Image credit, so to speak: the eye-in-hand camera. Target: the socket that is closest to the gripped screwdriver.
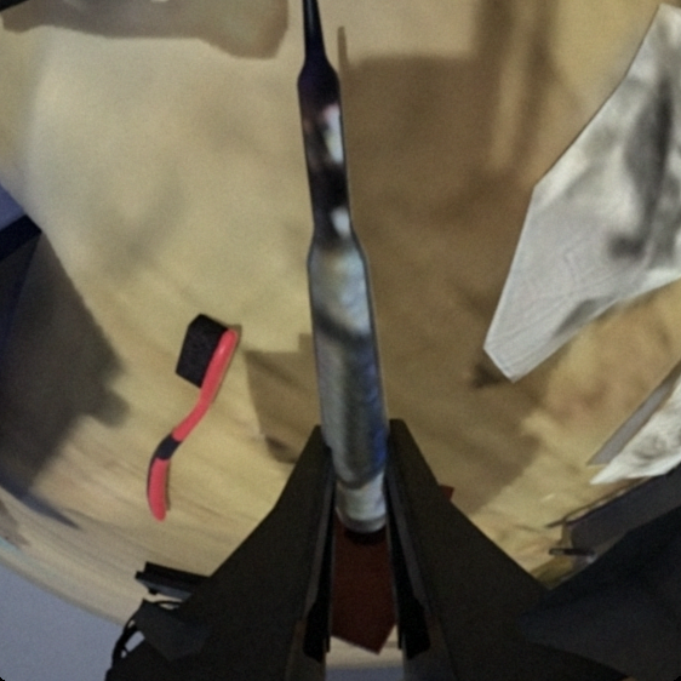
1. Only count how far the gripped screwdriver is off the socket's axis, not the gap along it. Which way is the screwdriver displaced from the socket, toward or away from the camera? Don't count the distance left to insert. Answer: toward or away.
toward
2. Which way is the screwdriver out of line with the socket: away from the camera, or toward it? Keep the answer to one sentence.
It is out of line toward the camera.
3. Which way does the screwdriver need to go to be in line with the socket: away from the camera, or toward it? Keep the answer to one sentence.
It needs to go away from the camera.
